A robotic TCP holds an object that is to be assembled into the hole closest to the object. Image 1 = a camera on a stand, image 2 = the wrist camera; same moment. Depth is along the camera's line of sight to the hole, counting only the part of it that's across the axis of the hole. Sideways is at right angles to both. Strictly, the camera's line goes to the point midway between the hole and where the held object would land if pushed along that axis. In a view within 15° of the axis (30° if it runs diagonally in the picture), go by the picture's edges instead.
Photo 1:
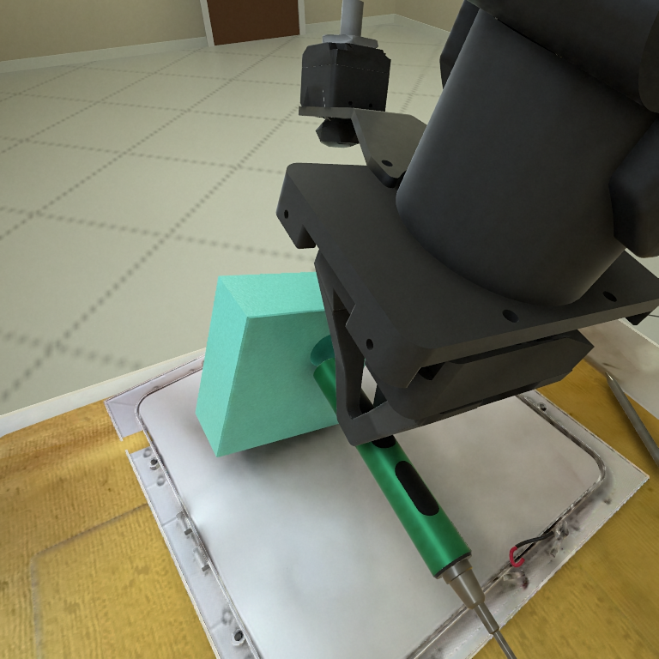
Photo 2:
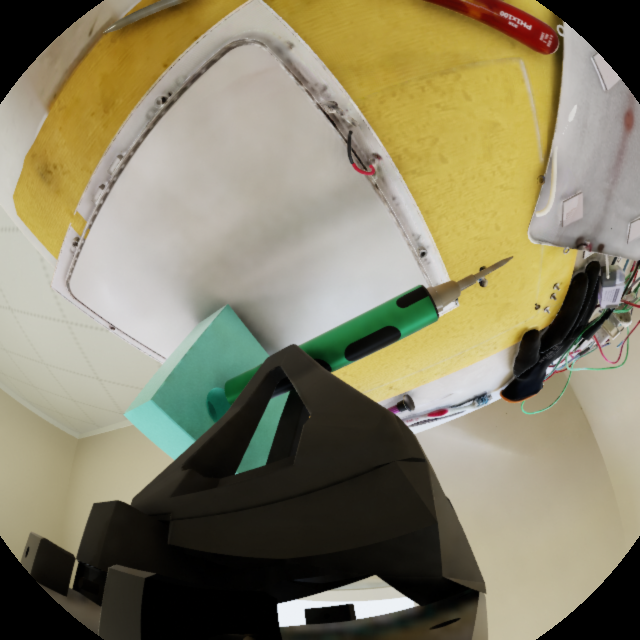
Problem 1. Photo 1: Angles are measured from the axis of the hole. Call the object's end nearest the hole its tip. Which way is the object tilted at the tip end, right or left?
Right
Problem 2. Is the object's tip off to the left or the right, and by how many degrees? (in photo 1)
The right, 5°
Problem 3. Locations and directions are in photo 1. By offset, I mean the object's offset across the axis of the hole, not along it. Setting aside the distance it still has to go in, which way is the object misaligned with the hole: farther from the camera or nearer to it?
Farther
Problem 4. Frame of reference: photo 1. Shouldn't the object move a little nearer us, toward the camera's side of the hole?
Yes
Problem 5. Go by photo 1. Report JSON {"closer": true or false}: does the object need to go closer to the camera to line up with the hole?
{"closer": true}
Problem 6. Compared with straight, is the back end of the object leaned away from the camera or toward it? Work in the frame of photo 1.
Away from the camera
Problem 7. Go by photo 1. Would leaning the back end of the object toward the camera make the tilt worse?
No
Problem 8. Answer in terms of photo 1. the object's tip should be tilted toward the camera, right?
no
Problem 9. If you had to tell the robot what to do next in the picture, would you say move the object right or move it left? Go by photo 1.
I'd say move it right.
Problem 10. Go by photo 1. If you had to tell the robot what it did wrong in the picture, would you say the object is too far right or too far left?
I'd say it's too far left.
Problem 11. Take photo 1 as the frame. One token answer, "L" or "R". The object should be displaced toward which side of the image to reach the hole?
R
